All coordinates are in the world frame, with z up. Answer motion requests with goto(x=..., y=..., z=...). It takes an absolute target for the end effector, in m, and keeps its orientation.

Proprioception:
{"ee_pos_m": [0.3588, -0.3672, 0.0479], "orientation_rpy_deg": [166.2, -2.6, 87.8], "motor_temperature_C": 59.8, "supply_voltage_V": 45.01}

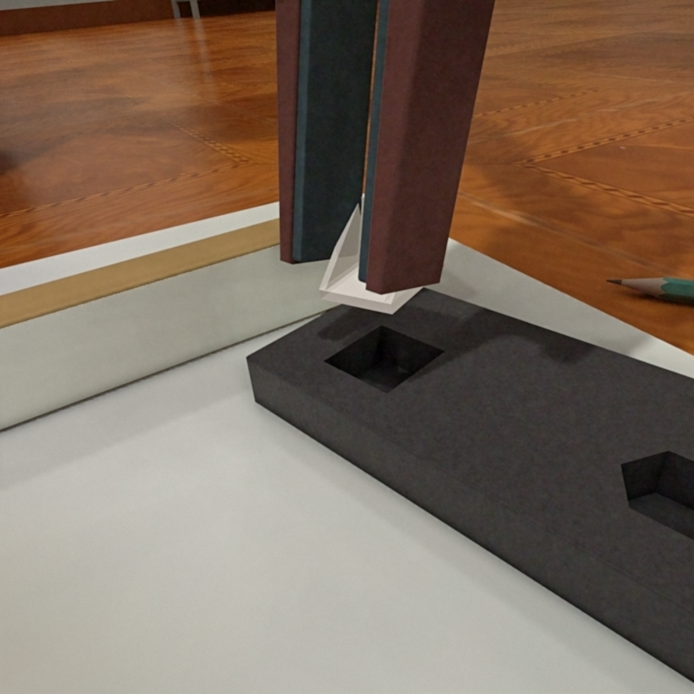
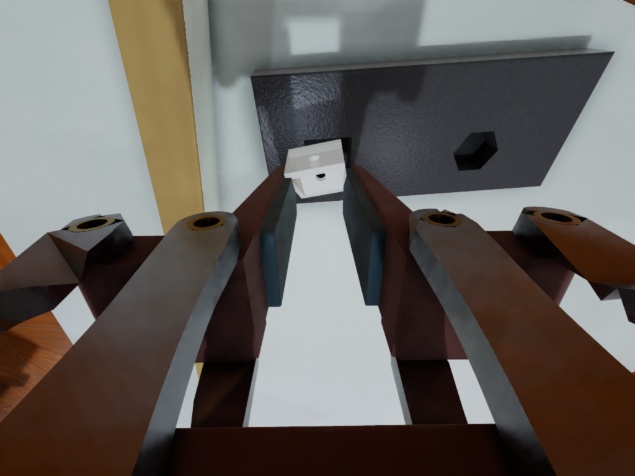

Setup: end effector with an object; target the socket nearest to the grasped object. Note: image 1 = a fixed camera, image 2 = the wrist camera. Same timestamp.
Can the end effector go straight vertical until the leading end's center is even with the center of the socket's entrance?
goto(x=0.3588, y=-0.3672, z=0.0313)
